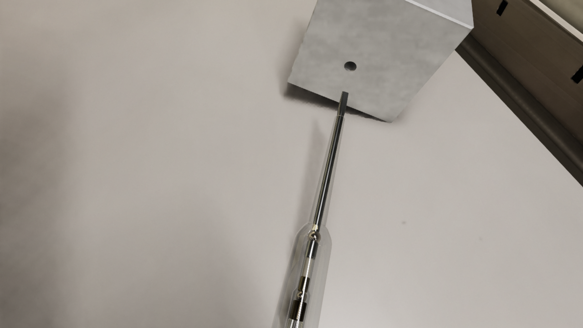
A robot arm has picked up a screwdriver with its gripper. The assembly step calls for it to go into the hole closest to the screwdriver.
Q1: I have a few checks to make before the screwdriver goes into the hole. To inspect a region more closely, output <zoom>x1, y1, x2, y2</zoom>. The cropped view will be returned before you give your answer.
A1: <zoom>300, 40, 420, 160</zoom>
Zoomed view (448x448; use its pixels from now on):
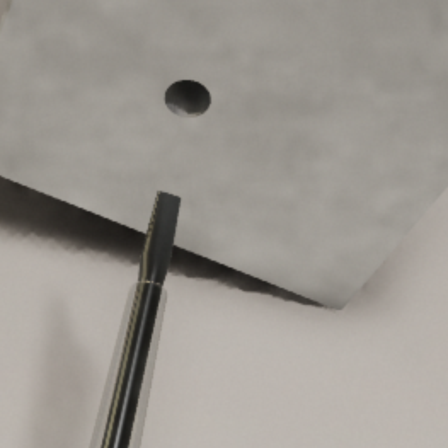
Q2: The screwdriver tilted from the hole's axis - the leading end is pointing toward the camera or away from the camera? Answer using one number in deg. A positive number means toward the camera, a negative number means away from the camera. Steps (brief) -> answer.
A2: If it were straight, the screwdriver would be seen about 43° from end-on
It's seen about 53° from end-on
Its tail end leans 53 - 43 = 10° away from the camera, so its leading end points toward the camera
Answer: 10
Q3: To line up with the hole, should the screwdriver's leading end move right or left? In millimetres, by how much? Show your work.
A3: Leading end at (169, 194), hole at (187, 99)
Gap along the axis ≈ 19.3 mm
Pushed straight in, it lands at (192, 90)
Its miss has a component of 3.2 px right
Scale that way ≈ 7.99 px/mm
Offset = 3.2 / 7.99 = 0.4 mm
Answer: left, 0.4 mm
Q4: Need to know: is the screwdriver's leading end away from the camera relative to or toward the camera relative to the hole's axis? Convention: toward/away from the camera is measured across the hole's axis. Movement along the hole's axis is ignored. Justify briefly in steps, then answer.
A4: Leading end at (169, 194), hole at (187, 99)
Gap along the axis ≈ 19.3 mm
Pushed straight in, it lands at (192, 90)
Its miss has a component of 9.9 px toward the camera
Scale that way ≈ 6.52 px/mm
Offset = 9.9 / 6.52 = 1.5 mm
Answer: toward
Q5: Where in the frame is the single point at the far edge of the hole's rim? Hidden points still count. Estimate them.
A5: (183, 117)
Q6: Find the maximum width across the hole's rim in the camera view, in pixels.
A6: 46 px
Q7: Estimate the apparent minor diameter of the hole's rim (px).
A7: 38 px
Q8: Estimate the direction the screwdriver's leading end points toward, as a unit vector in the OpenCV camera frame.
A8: [0.24, -0.89, 0.40]
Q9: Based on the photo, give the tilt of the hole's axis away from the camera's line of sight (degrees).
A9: 39°
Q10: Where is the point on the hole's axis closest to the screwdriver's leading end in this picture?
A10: (163, 203)
